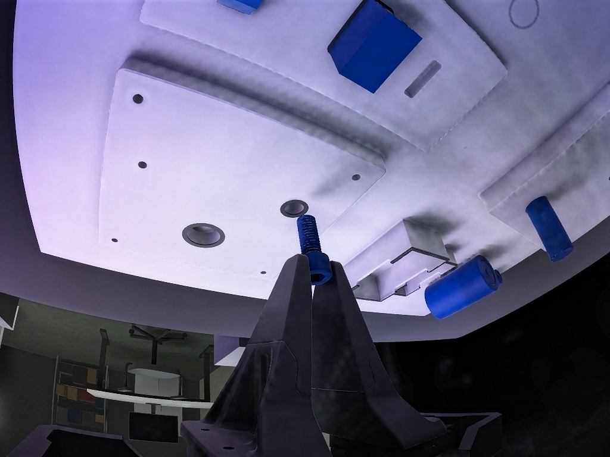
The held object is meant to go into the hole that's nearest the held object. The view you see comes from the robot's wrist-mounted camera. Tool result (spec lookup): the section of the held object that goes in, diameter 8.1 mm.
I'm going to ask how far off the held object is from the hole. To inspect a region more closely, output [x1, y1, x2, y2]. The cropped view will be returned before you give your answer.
[240, 170, 370, 300]
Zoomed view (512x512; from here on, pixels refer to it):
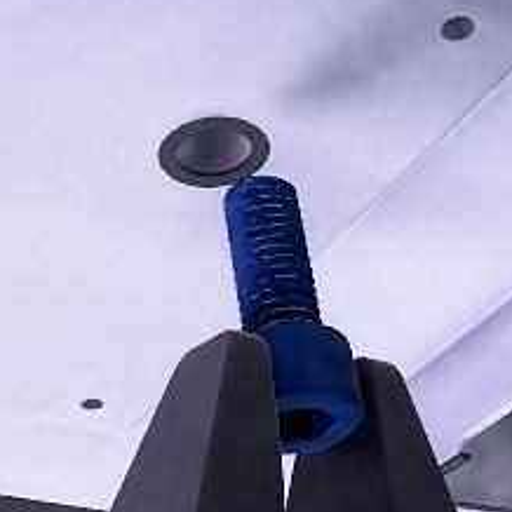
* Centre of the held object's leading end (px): (259, 196)
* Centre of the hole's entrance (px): (214, 153)
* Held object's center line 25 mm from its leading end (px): (294, 396)
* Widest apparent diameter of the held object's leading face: 75 px
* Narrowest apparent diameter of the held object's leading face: 46 px
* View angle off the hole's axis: 51°
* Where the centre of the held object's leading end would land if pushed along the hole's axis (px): (249, 125)

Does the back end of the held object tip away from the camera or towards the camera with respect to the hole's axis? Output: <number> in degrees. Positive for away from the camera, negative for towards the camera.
-2

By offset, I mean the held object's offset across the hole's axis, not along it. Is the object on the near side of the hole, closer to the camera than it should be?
Yes

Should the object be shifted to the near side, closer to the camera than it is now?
No
